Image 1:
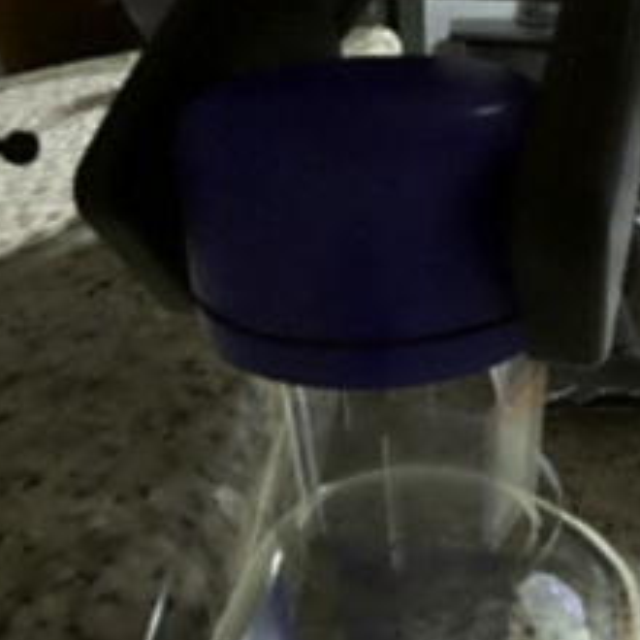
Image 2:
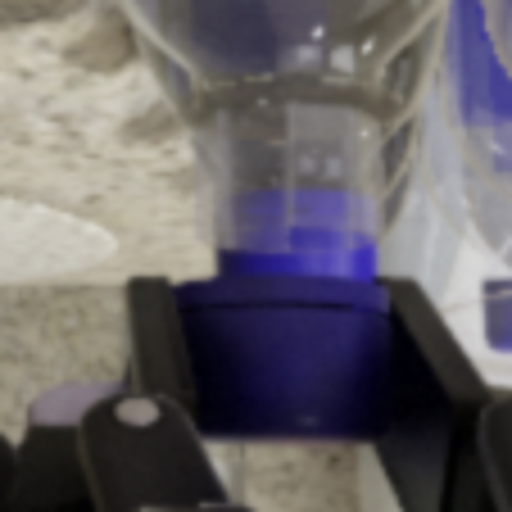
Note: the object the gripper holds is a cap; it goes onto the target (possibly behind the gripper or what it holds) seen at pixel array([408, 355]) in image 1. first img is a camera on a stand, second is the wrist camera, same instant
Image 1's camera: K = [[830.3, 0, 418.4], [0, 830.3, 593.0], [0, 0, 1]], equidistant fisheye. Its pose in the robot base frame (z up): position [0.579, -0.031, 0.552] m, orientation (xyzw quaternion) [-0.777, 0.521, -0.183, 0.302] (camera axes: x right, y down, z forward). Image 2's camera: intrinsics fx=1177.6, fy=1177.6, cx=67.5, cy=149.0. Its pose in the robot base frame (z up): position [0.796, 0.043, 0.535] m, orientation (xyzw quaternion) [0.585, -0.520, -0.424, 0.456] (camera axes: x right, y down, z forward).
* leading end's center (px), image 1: (376, 300)
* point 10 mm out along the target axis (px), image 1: (404, 260)
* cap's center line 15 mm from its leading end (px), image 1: (368, 135)
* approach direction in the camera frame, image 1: [0.03, 0.66, 0.75]
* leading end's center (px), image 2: (273, 293)
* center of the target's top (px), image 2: (289, 239)
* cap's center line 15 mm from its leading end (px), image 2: (276, 404)
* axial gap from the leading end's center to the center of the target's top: 7.1 mm
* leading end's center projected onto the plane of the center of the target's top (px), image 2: (273, 242)
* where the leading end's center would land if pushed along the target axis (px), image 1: (381, 367)
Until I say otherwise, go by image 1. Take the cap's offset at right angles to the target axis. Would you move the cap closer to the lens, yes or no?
No
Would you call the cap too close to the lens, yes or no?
Yes
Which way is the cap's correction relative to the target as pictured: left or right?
Right
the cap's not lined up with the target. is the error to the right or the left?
to the left
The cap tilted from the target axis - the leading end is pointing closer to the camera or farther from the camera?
closer
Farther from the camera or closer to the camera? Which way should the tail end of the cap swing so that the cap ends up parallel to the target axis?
closer
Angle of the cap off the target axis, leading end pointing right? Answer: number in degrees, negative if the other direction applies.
-1
